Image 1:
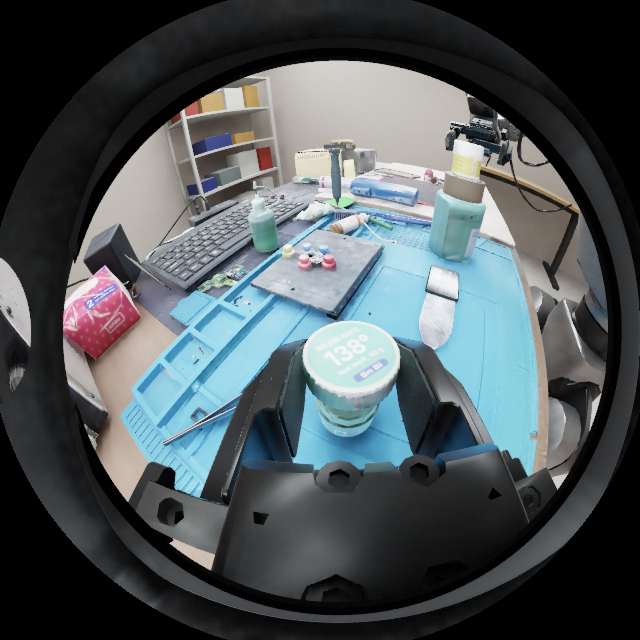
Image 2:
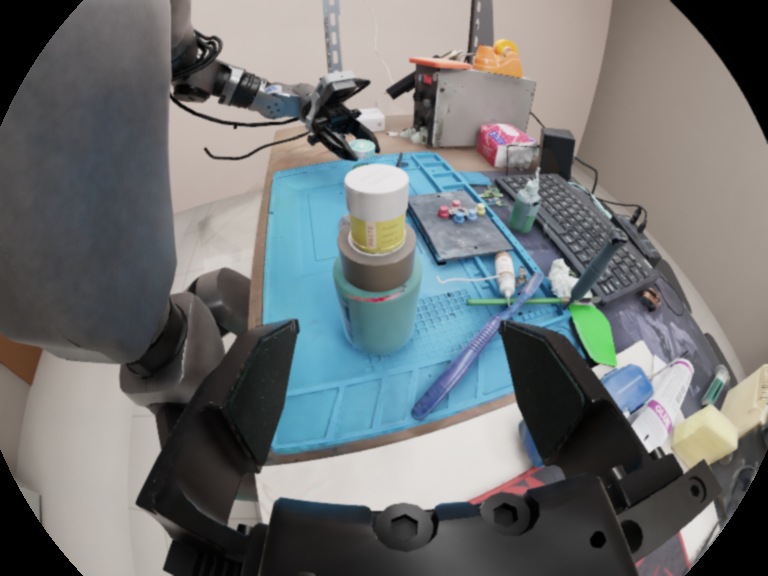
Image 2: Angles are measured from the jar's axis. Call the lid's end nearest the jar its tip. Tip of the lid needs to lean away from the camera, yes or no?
No
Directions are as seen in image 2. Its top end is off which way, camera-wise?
Toward the camera.
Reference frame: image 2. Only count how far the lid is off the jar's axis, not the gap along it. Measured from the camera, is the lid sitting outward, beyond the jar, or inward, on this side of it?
Outward
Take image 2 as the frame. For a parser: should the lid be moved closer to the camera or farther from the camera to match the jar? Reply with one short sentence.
It should be moved closer to the camera.
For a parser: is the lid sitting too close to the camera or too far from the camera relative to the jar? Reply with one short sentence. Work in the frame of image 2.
It is too far from the camera.
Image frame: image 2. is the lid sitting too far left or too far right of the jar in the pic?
too far left
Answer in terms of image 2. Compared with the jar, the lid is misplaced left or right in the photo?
Left
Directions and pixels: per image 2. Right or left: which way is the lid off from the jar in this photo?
It's off to the left.
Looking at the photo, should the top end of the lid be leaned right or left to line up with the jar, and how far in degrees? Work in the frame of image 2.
Left, 5°
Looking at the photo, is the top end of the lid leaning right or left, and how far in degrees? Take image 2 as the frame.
Right, 5°
